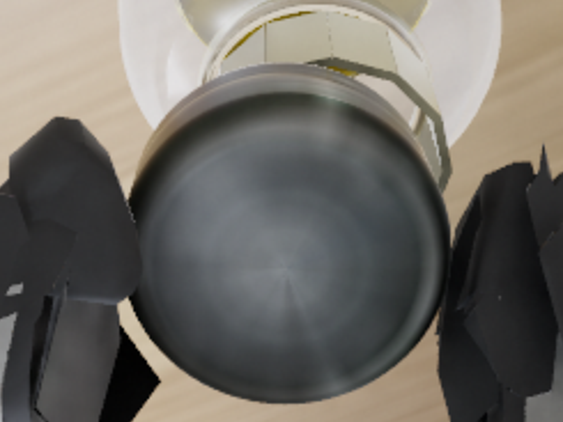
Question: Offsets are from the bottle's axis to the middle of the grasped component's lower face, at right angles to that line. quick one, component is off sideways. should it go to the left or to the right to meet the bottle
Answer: to the right
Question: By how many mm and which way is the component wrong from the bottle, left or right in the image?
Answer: 6.4 mm left
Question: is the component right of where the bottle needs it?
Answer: no
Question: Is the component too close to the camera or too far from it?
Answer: Too far
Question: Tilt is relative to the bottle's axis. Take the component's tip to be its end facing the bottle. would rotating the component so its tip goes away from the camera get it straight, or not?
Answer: no
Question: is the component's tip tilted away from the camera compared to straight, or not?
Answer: yes
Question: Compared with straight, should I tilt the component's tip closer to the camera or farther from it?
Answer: Closer to the camera.
